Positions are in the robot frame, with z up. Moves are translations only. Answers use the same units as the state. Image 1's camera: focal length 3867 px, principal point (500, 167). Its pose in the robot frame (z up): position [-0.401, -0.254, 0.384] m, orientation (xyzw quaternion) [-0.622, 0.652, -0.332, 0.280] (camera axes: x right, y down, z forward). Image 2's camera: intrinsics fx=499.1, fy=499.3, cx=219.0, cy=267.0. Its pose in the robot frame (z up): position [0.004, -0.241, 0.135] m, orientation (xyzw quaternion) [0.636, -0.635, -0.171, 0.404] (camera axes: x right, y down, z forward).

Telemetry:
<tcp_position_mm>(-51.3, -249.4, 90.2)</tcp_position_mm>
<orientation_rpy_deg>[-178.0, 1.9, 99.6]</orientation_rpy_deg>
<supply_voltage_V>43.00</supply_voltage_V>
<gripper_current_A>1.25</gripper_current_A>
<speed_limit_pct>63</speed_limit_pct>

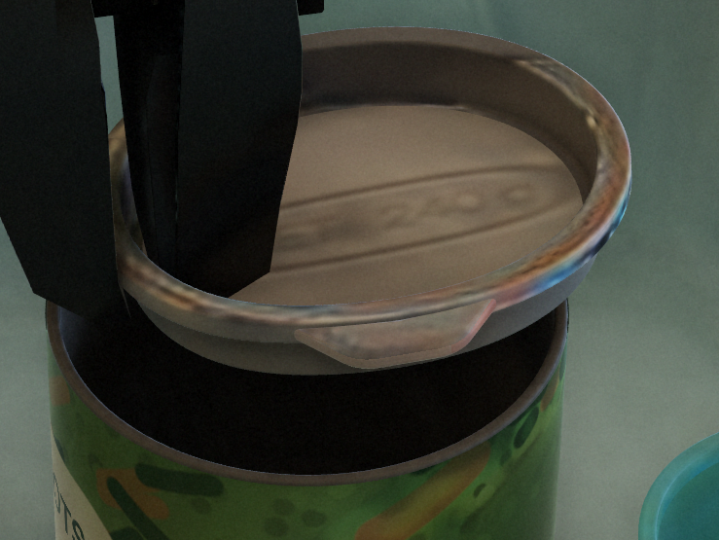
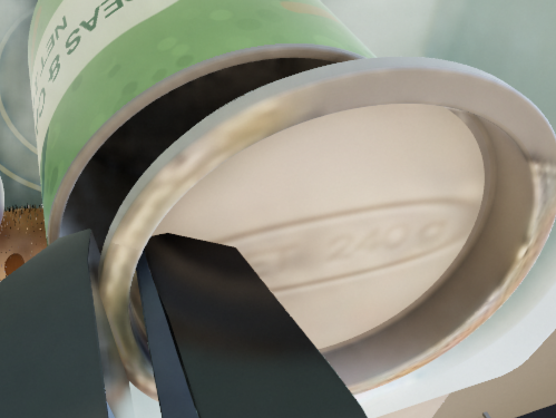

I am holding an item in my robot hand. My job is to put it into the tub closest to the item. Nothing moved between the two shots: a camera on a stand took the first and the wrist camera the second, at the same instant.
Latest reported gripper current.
1.25 A
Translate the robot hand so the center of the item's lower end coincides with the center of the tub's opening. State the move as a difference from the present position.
(-3.1, 6.7, -7.7)
